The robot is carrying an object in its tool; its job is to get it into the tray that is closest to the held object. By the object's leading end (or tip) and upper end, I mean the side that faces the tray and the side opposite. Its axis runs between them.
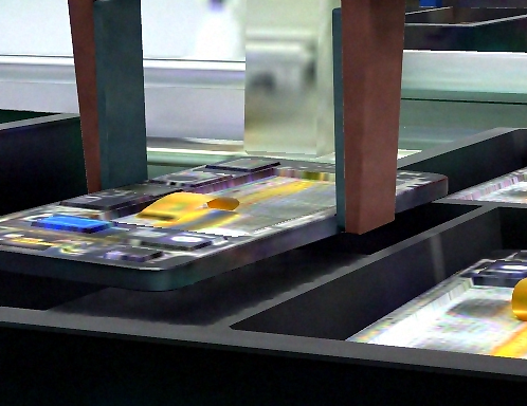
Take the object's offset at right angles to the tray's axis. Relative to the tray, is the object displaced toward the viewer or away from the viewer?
Away from the viewer
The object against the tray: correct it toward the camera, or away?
toward the camera
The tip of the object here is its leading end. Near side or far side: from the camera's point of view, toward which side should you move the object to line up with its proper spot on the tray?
Near side
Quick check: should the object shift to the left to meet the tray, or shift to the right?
It should shift to the right.
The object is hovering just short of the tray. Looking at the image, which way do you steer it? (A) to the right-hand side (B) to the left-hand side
A
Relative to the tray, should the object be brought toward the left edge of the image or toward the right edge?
It should be brought toward the right edge.
